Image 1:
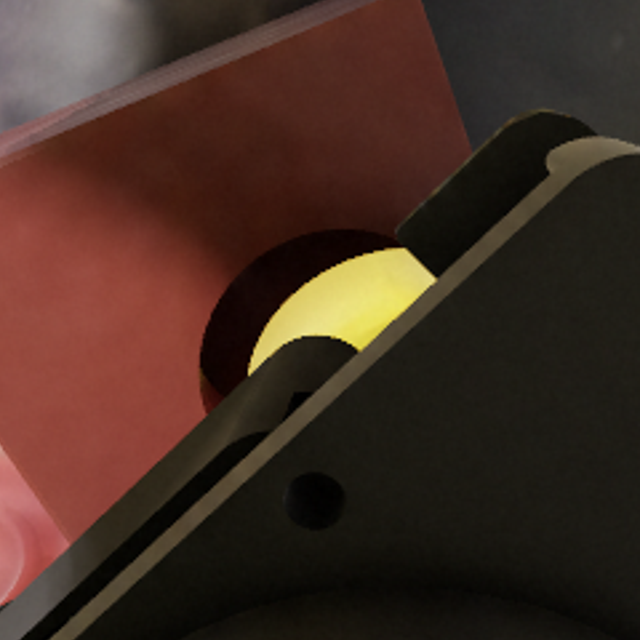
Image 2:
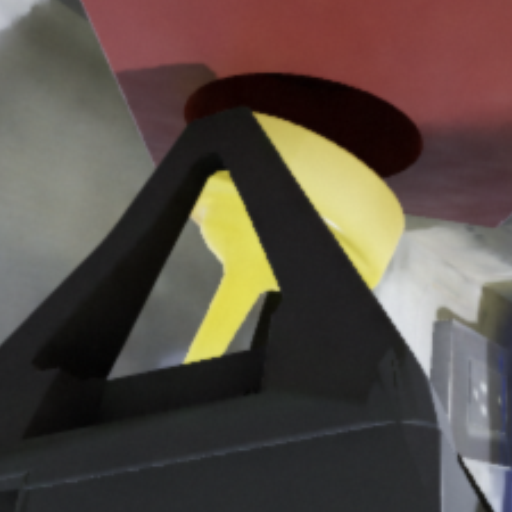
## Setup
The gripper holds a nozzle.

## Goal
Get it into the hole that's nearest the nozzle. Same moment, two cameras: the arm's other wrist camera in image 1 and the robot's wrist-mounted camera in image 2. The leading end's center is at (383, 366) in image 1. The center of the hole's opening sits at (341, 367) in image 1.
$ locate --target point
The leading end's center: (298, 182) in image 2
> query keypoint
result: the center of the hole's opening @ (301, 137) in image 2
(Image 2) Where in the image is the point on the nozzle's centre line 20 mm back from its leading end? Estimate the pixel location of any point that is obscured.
(261, 249)

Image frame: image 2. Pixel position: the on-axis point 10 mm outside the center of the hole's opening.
(295, 173)

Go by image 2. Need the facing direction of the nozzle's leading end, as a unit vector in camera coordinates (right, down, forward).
[0.44, -0.76, 0.48]

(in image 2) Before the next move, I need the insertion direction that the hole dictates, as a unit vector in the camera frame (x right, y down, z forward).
[0.15, -0.88, 0.46]

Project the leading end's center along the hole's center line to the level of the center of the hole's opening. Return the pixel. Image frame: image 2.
(304, 150)

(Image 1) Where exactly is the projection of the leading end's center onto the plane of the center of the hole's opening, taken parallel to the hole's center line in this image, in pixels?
(369, 348)

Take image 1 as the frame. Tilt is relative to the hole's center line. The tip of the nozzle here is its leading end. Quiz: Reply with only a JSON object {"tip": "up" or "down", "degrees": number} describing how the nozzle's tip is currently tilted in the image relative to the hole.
{"tip": "up", "degrees": 18}

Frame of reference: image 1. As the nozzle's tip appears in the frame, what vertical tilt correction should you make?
Tip tilted down

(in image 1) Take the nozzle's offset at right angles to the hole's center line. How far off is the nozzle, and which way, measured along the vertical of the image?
3.4 mm toward the top

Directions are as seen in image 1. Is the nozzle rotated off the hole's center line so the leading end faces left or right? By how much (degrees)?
3° left

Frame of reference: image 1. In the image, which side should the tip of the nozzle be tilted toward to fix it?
Right

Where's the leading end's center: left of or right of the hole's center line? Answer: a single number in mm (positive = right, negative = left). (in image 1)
6.1
